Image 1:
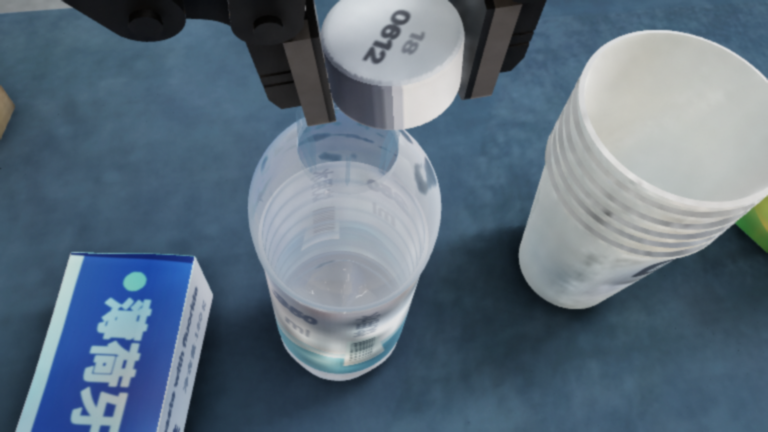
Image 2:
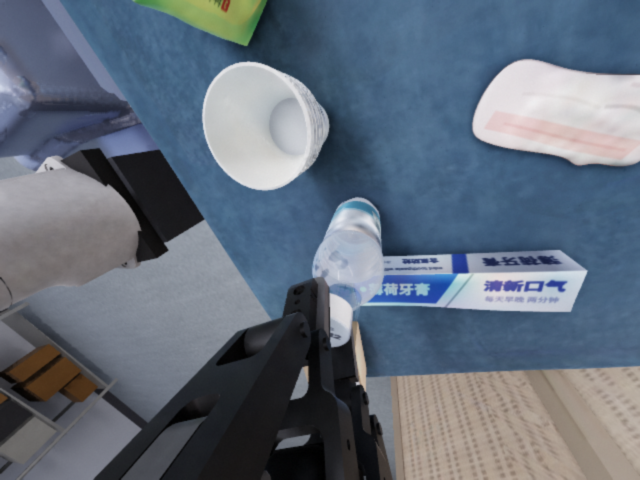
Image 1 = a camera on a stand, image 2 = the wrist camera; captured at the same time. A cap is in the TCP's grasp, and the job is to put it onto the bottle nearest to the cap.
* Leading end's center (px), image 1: (394, 80)
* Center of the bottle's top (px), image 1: (349, 113)
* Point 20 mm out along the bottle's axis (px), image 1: (352, 55)
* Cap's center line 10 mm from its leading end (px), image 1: (392, 49)
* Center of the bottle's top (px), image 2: (340, 311)
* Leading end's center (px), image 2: (327, 308)
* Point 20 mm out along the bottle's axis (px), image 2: (335, 337)
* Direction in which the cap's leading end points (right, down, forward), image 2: [0.21, -0.57, 0.79]
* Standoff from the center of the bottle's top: 7.3 mm
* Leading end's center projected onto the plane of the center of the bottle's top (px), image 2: (329, 300)
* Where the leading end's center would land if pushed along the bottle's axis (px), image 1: (391, 100)
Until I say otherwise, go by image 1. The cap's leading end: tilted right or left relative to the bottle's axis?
Right
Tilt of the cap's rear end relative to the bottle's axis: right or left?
Left
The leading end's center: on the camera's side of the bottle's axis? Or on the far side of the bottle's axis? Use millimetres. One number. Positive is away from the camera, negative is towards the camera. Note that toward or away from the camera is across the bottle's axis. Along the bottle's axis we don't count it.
5.2
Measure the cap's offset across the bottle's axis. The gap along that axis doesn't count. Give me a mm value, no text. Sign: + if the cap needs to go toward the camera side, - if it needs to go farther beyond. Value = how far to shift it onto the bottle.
5.2
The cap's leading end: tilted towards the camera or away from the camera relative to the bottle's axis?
Towards
